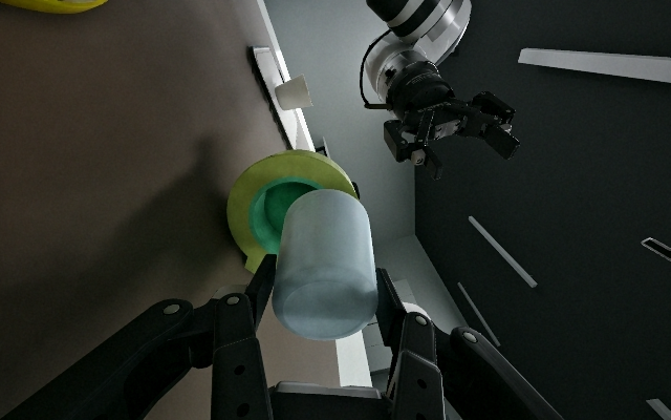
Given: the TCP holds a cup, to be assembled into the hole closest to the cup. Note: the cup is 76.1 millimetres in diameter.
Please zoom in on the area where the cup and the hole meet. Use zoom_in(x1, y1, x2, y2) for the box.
zoom_in(210, 120, 430, 340)
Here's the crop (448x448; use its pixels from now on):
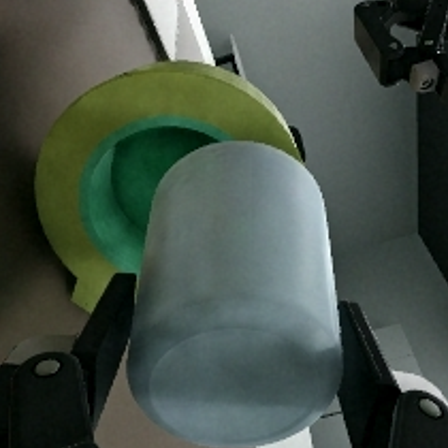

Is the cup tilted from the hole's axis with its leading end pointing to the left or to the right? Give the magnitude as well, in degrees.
0.9 degrees left

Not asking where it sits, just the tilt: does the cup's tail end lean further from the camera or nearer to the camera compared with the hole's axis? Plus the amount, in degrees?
4.7 degrees further

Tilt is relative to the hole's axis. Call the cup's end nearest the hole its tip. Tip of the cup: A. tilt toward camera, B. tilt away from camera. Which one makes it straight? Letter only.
B

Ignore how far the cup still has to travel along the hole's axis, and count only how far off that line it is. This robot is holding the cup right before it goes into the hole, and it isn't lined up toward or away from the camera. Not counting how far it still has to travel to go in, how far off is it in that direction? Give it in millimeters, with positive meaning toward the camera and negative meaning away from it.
+7.2 mm

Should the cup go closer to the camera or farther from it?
Farther
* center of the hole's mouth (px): [174, 209]
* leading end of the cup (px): [238, 221]
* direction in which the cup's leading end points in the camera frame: [-0.03, -0.44, 0.90]
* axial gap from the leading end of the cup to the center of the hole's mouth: 15.0 mm
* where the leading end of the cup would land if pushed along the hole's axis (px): [238, 207]
